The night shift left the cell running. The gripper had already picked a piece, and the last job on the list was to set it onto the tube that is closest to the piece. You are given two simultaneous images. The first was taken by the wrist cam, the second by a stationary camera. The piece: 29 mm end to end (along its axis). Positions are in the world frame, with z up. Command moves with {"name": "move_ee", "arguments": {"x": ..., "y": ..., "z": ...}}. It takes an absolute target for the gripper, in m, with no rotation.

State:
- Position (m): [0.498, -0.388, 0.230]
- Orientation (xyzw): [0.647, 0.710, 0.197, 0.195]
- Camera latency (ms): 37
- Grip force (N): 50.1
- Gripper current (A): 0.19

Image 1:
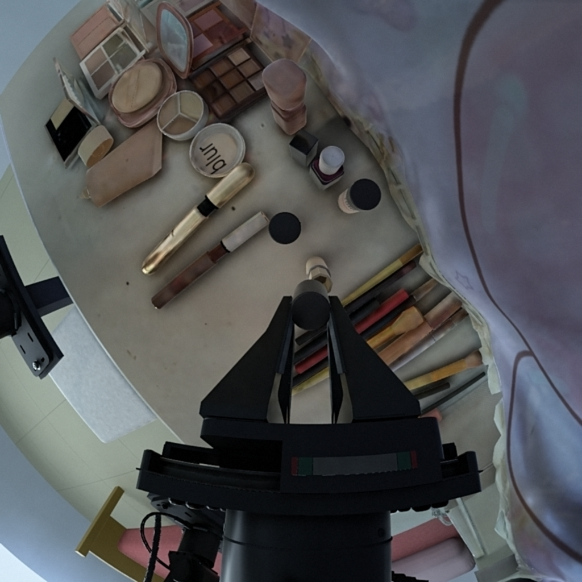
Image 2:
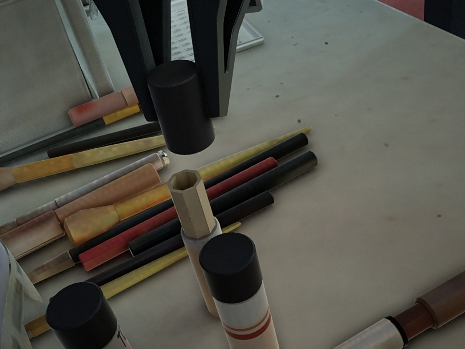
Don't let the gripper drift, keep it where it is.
{"name": "move_ee", "arguments": {"x": 0.498, "y": -0.388, "z": 0.230}}
